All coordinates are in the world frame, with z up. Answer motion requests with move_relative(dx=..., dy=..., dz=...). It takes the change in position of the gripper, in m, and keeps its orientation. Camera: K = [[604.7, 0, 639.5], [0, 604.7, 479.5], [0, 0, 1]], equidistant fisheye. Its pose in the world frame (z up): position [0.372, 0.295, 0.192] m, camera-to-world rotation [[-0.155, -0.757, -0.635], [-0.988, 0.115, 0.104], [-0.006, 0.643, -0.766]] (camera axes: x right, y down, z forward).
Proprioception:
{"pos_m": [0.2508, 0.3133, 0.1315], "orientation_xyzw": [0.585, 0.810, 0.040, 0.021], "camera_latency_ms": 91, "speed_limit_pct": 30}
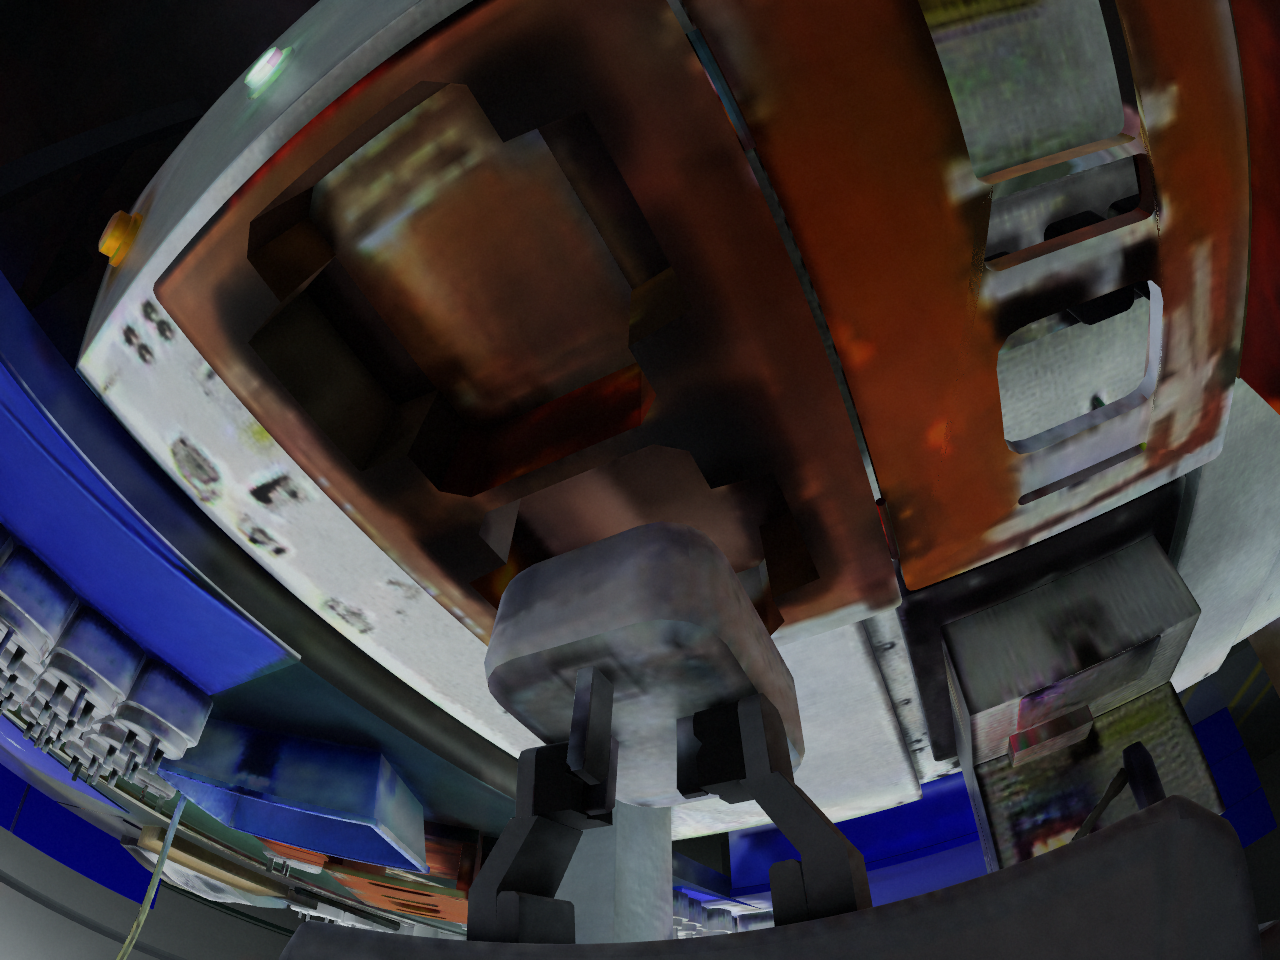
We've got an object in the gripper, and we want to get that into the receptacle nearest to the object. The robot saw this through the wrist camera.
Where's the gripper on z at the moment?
0.1315 m
